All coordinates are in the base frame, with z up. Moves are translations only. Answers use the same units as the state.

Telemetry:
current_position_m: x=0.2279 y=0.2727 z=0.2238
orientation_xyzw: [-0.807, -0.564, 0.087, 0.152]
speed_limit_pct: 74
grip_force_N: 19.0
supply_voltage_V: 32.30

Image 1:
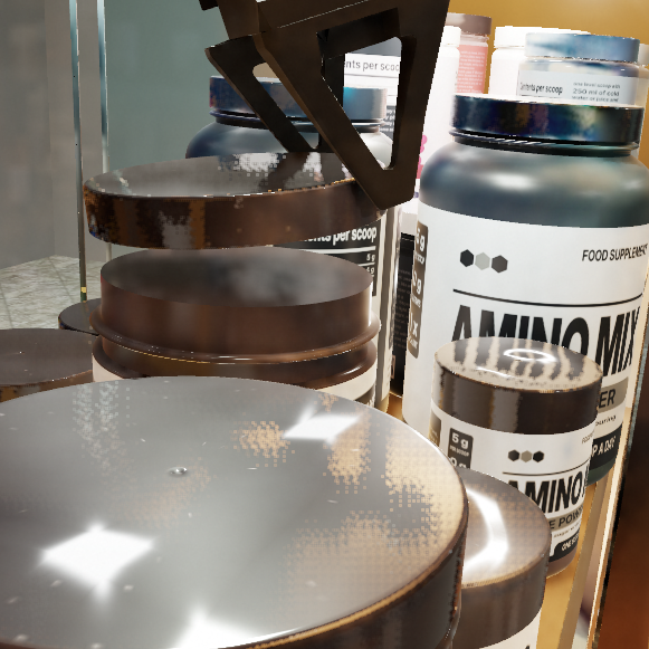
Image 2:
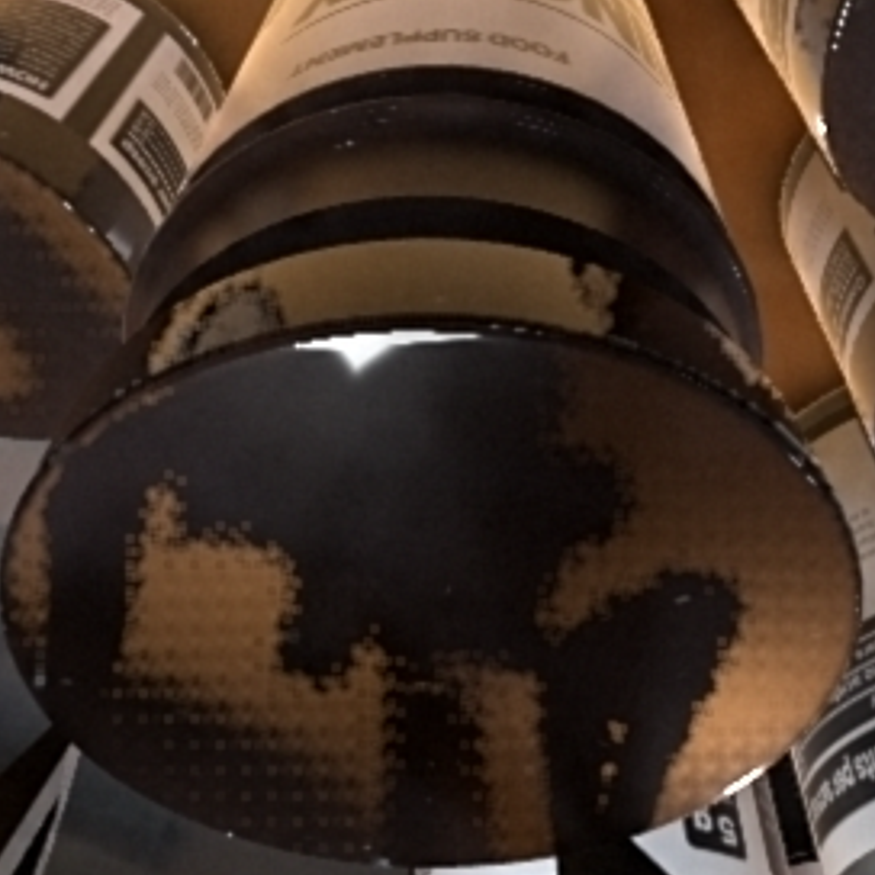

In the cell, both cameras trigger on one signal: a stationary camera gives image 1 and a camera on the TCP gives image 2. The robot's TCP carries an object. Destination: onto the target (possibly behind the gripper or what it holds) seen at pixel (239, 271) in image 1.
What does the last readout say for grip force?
19.0 N
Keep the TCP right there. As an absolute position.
x=0.2279 y=0.2727 z=0.2238
